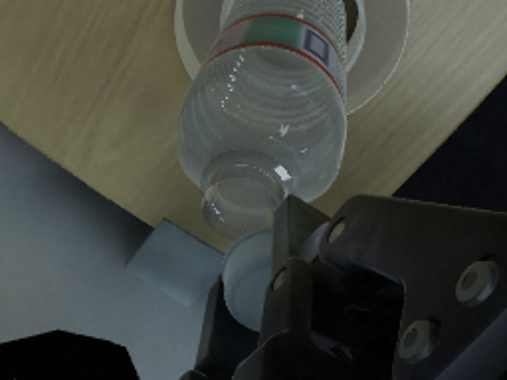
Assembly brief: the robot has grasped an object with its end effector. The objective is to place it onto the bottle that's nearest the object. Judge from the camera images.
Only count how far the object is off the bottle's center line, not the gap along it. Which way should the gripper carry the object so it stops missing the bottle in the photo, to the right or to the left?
It should carry it to the left.
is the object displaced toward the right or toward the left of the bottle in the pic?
toward the right
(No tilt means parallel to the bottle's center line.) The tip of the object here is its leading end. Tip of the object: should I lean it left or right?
Right.
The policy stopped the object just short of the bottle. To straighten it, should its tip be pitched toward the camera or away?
Its tip should be pitched toward the camera.
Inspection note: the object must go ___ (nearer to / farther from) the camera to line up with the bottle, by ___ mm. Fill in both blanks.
Farther from, 3.4 mm
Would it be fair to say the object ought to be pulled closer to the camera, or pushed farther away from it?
pushed
